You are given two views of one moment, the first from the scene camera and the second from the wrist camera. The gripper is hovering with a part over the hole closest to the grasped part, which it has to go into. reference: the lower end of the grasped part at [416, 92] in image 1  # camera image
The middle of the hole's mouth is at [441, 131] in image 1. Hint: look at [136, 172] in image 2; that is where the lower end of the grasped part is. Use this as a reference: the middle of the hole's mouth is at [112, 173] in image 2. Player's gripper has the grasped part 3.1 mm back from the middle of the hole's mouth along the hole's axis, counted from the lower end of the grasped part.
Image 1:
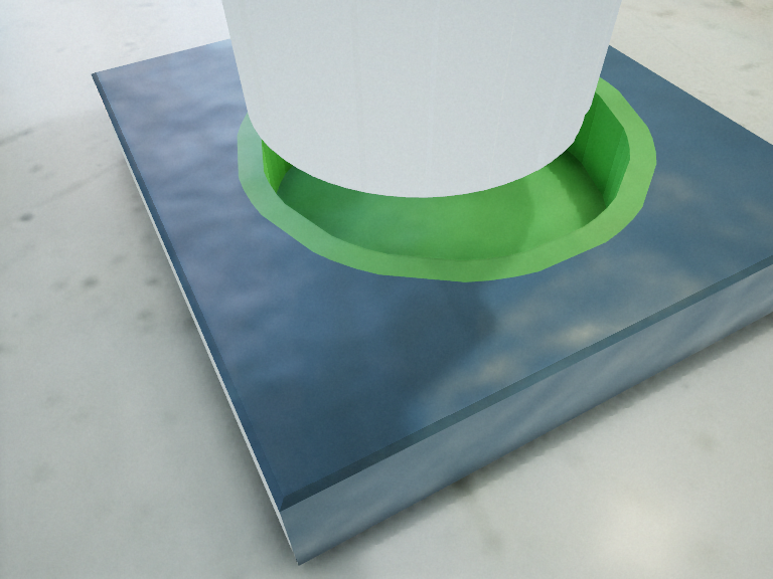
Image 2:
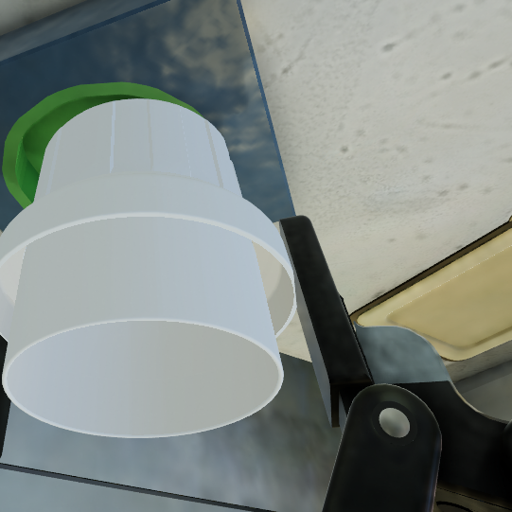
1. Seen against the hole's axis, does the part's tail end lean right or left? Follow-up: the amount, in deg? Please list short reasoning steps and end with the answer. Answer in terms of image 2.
Leading end at [136, 172]
50 mm back along its center line: [140, 323]
If it were straight, that would be at [144, 322]
The difference has a component of 3.2 px left
At about 4.32 px/mm, that's 3.2 / 4.32 = 0.7 mm
Its tail end leans asin(0.7 / 50) = 1° that way, so its leading end points right
So: Left, 1 degree
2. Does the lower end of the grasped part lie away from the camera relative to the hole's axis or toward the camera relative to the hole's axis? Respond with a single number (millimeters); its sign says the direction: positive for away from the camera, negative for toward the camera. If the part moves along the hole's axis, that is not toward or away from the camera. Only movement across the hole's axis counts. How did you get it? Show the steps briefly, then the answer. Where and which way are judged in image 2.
Image 2: leading end at [136, 172], hole at [112, 173]
Image 1: leading end at [416, 92], hole at [441, 131]
Let g be the gap along the axis, d the offset away from image 2's camera, and s the offset to the right in image 2
s ≈ 7.6 mm
In image 2 it looks -0.4 mm out along the axis: 0.7 g + 0.72 d - 0.03 s = -0.4
In image 1 it looks -4.8 mm across the axis (right is positive): 0.98 d - 0.21 s = -4.8
Solving: g = 3.1 mm, d = -3.3 mm
So: -3.3
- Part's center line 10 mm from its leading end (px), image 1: [417, 37]
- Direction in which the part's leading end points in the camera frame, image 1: [0.01, 0.66, 0.75]
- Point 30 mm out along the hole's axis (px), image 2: [112, 250]
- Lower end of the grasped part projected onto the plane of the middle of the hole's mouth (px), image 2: [136, 165]
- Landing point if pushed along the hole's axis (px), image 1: [416, 108]
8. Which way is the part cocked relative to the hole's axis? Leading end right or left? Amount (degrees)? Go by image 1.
0 degrees
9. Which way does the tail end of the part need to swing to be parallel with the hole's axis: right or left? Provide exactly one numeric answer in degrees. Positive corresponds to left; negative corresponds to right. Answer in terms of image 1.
0
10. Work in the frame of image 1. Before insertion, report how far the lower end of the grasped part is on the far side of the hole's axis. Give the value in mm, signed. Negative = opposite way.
6.9
